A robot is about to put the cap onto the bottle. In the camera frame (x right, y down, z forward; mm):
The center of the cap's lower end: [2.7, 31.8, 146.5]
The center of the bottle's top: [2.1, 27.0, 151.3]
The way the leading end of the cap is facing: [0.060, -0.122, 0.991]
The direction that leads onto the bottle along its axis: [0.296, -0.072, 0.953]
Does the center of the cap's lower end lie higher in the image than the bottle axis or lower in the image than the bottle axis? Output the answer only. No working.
lower
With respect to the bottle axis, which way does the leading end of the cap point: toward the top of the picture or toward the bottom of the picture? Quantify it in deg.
up, 3°
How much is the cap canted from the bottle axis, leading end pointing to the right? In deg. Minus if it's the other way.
-14
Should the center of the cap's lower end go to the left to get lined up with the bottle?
yes
